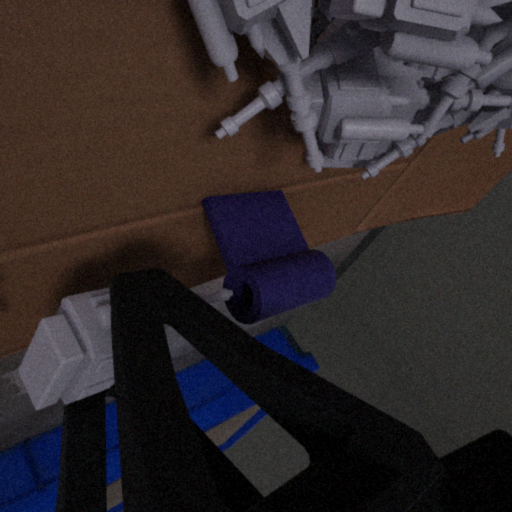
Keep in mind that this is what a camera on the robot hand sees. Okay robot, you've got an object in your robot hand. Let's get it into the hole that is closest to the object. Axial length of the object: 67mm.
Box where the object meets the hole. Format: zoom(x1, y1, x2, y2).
zoom(180, 250, 280, 350)
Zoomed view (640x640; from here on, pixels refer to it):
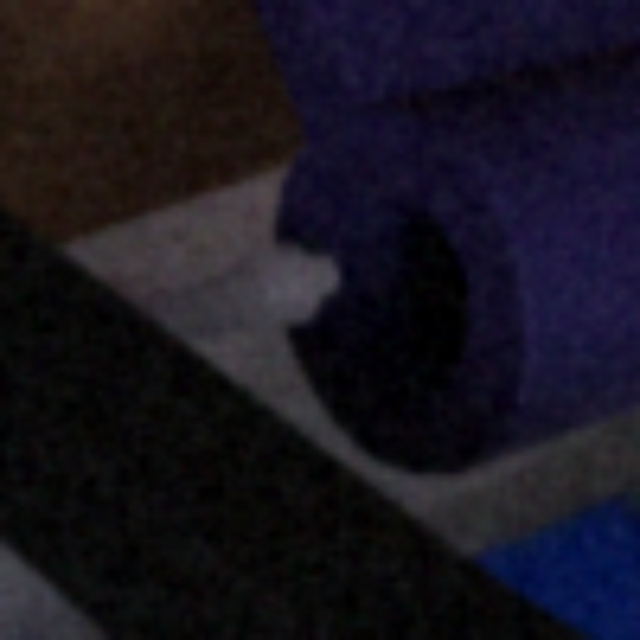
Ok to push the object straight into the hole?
No. Swing the object's rear end 5° away from the camera, pivoting on its leading end. Shift the object 2.0 mm down in the image and 2.7 mm towards the camera. Then slide it straight in.
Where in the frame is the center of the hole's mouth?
[393, 293]
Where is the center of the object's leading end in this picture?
[324, 273]
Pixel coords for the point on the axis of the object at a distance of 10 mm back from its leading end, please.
[186, 313]
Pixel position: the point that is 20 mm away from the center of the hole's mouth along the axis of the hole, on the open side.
[86, 382]
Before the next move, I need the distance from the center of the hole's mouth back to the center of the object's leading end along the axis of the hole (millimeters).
2.0 mm
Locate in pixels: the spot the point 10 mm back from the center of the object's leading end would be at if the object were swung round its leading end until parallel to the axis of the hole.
[174, 315]
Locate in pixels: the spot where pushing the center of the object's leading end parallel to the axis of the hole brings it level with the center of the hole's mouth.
[352, 265]
